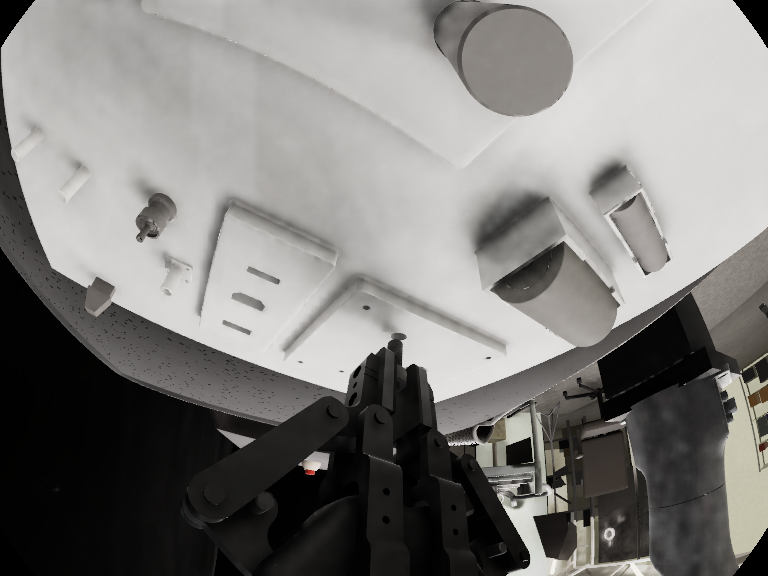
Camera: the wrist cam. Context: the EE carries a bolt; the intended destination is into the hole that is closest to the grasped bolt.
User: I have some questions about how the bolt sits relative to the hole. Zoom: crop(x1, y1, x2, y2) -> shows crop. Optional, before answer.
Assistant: crop(330, 290, 430, 390)
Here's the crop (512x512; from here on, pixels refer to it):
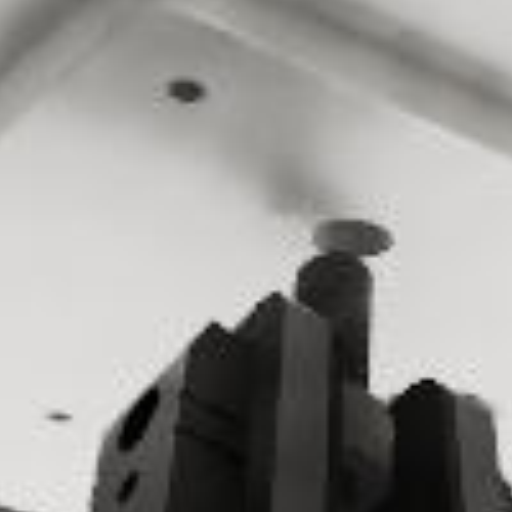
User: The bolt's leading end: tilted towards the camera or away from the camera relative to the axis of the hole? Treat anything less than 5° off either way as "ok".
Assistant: Away
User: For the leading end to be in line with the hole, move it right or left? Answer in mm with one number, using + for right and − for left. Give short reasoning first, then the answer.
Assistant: Leading end at (334, 278), hole at (350, 240)
Gap along the axis ≈ 6.1 mm
Pushed straight in, it lands at (337, 227)
Its miss has a component of 14.3 px left
Scale that way ≈ 9.33 px/mm
Offset = 14.3 / 9.33 = 1.5 mm
Final answer: 1.5
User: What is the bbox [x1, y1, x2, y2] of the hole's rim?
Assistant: [309, 220, 391, 259]
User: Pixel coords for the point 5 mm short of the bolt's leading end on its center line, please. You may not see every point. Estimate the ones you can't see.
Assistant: (332, 311)
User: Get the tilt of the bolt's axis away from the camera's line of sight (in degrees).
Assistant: 43
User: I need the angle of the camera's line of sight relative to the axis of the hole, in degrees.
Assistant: 61
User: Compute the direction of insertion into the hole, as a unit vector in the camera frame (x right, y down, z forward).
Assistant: [0.07, -0.79, 0.61]
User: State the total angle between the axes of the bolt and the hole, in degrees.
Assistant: 20
